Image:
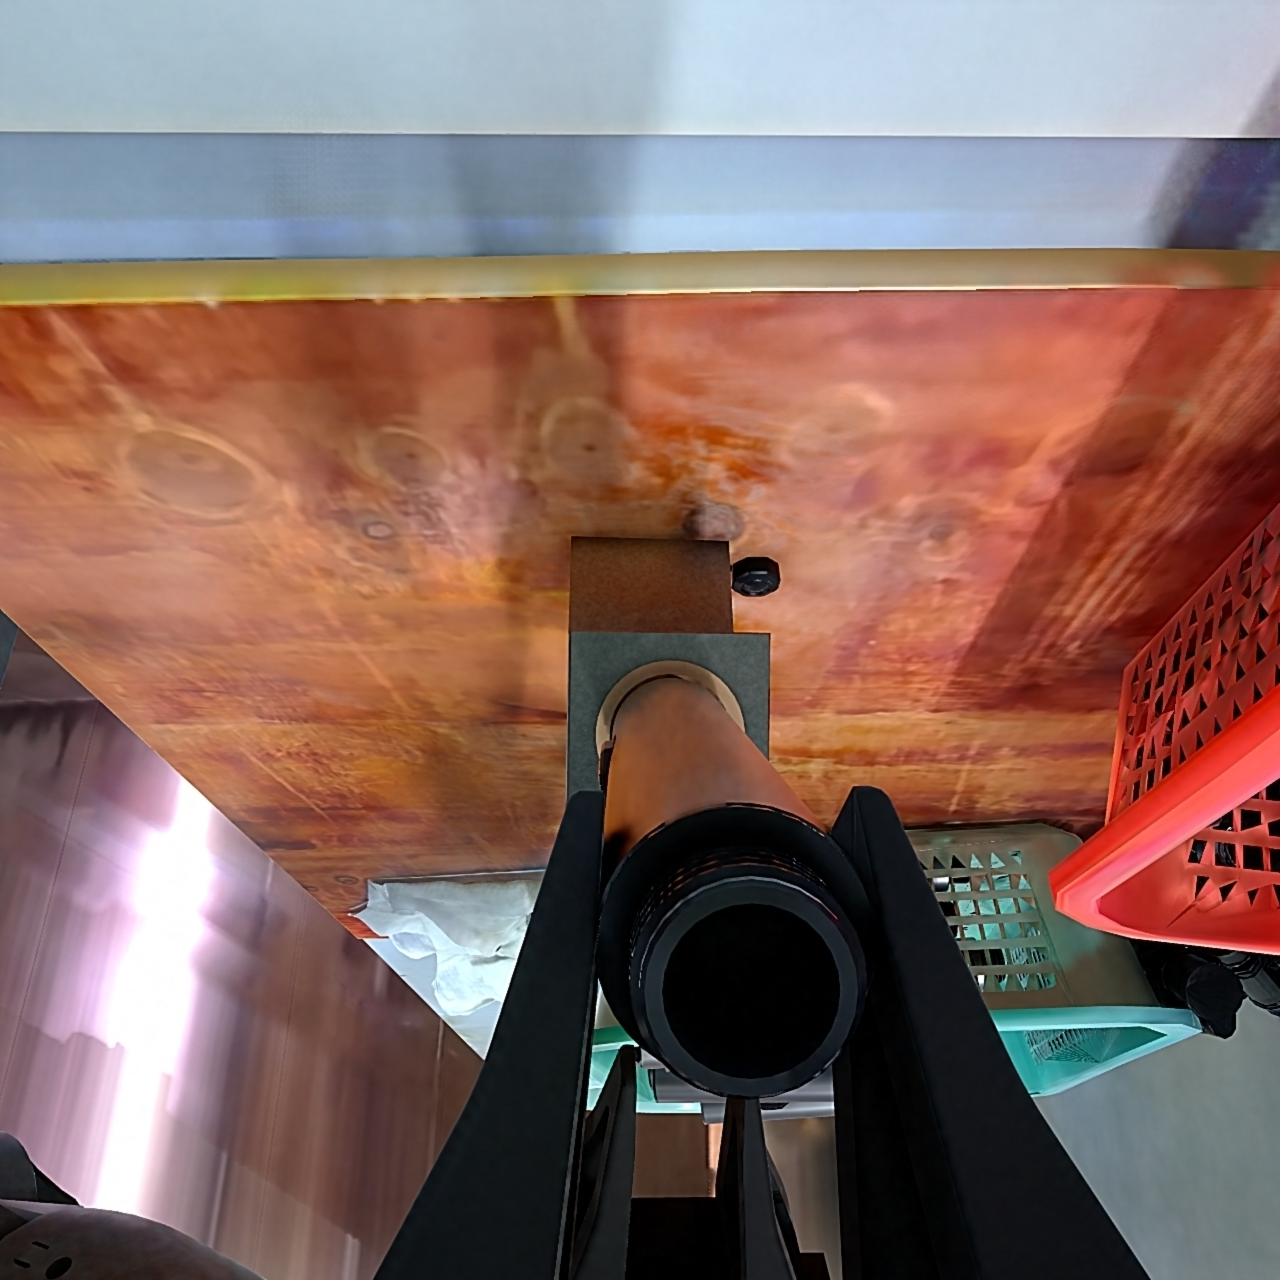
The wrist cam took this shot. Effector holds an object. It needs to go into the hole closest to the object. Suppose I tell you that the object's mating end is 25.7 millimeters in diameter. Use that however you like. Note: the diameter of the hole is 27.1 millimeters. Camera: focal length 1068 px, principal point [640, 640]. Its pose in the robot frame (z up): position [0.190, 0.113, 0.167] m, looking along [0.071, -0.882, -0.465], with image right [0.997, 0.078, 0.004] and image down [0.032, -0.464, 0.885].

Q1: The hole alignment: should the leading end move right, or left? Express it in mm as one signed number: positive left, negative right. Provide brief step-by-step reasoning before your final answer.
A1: Leading end at [670, 735], hole at [670, 735]
Gap along the axis ≈ 1.2 mm
Pushed straight in, it lands at [670, 735]
Its miss has a component of 0.6 px left
Scale that way ≈ 4.49 px/mm
Offset = 0.6 / 4.49 = 0.1 mm
Answer: -0.1

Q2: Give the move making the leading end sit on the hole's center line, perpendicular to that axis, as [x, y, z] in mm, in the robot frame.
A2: [0.1, 0.0, 0.0]

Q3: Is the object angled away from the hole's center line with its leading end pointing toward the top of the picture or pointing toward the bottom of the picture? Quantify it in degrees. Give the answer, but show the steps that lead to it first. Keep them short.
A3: Leading end at [670, 735]
50 mm back along its center line: [682, 774]
If it were straight, that would be at [699, 755]
The difference has a component of 19.1 px toward the bottom of the picture
At about 5.76 px/mm, that's 19.1 / 5.76 = 3.3 mm
Its back end leans asin(3.3 / 50) = 4° that way, so its leading end points toward the top of the picture
Answer: up, 4 deg

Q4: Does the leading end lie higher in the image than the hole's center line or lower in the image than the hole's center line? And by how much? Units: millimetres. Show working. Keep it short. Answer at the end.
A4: Leading end at [670, 735], hole at [670, 735]
Gap along the axis ≈ 1.2 mm
Pushed straight in, it lands at [670, 735]
Its miss has a component of 0.2 px toward the bottom of the picture
Scale that way ≈ 4.52 px/mm
Offset = 0.2 / 4.52 = 0.0 mm
Answer: 0.0 mm

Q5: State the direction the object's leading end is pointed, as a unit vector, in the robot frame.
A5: [0.06, -0.86, -0.51]
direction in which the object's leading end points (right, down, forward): [-0.01, -0.05, 1.00]
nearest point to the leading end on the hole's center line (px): [671, 735]
